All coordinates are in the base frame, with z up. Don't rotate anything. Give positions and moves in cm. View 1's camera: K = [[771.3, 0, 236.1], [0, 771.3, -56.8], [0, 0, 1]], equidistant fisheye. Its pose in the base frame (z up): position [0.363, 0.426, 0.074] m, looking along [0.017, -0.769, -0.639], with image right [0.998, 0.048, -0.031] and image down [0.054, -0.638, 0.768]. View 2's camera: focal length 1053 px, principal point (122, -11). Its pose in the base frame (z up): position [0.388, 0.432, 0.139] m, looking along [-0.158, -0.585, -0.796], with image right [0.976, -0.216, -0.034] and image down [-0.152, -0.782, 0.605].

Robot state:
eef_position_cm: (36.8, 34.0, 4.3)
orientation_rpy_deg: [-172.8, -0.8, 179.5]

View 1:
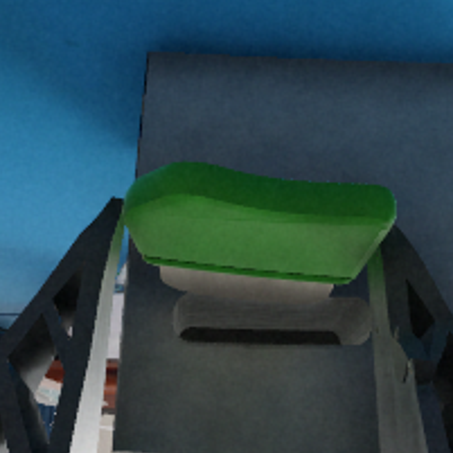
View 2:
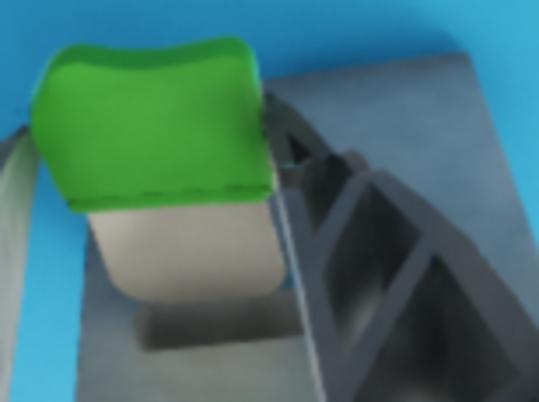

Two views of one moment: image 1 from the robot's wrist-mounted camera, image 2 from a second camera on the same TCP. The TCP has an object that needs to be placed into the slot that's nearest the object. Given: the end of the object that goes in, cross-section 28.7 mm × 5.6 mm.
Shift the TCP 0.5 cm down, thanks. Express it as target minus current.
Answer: (0.0, 0.0, -0.5)
